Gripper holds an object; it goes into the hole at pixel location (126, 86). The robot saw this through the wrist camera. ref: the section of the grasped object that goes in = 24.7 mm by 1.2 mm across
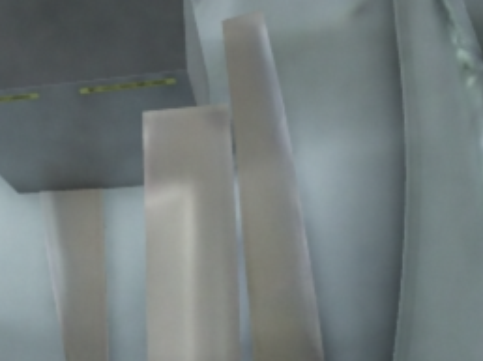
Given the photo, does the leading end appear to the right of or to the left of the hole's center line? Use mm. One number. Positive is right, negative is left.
17.7
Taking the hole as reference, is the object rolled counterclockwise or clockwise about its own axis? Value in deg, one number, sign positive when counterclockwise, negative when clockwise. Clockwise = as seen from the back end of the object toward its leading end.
-5
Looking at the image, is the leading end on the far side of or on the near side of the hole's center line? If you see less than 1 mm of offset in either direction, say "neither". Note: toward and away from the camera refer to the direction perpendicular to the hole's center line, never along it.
Near side
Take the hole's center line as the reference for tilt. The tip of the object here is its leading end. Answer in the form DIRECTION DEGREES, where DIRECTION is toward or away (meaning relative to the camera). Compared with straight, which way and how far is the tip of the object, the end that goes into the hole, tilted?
toward 6
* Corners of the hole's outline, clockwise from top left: (87, 88), (165, 79), (166, 83), (89, 92)
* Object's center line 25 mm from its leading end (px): (189, 190)
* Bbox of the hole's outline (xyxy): [87, 79, 166, 92]
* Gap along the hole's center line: 15.8 mm
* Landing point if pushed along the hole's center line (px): (183, 61)
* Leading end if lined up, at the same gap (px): (126, 129)
